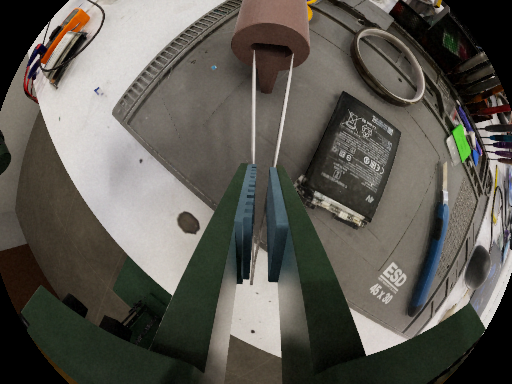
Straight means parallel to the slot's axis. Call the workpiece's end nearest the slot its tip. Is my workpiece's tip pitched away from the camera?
No.
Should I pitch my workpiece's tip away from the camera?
Yes.
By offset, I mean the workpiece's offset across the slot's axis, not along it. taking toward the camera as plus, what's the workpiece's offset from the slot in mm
+2.7 mm
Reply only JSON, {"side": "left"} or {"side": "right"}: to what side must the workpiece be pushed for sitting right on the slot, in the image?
{"side": "left"}
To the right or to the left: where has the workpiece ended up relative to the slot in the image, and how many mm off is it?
To the right, 1.8 mm
